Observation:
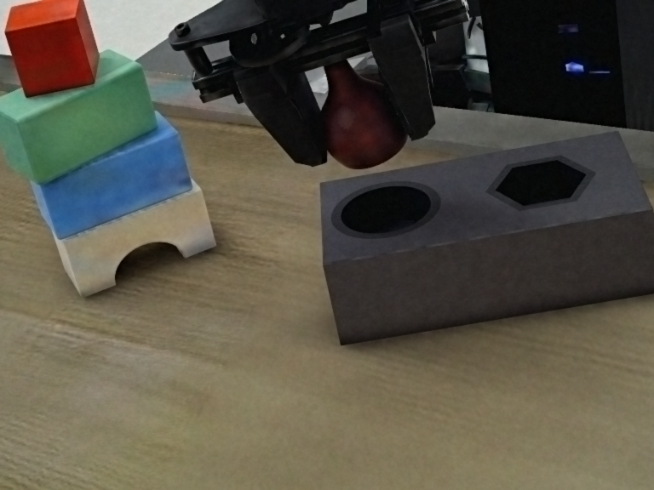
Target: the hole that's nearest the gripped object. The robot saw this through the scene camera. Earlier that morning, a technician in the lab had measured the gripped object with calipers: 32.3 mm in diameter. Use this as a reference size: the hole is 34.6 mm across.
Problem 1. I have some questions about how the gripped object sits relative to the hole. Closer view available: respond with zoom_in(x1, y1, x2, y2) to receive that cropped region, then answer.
zoom_in(220, 70, 510, 360)
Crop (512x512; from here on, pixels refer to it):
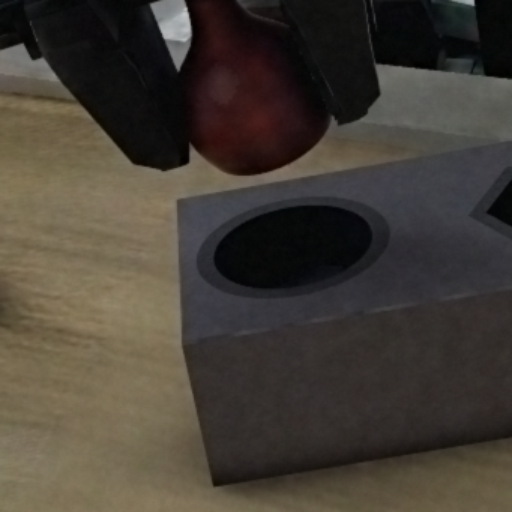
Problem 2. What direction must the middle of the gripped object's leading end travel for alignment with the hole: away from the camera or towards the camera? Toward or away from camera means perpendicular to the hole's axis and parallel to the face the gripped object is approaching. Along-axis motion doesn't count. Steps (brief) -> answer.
Lower end at (269, 130), hole at (292, 246)
Gap along the axis ≈ 29.9 mm
Pushed straight in, it lands at (292, 253)
Its miss has a component of 7.0 px towards the camera
Scale that way ≈ 2.31 px/mm
Offset = 7.0 / 2.31 = 3.0 mm
Answer: away
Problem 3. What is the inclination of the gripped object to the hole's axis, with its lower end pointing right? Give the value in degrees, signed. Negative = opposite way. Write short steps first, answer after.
Lower end at (269, 130)
30 mm back along its center line: (217, 19)
If it were straight, that would be at (244, 0)
The difference has a component of 30.2 px left
At about 4.96 px/mm, that's 30.2 / 4.96 = 6.1 mm
Its rear end leans asin(6.1 / 30) = 12° that way, so its lower end points right
Answer: 12
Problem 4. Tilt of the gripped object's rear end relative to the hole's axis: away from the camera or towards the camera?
towards
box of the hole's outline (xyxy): [213, 205, 372, 288]
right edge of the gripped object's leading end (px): (334, 106)
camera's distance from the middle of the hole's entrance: 54.2 cm
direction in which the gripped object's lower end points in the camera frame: [0.37, 0.71, 0.61]
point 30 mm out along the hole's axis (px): (269, 123)
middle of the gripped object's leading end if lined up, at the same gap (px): (269, 123)
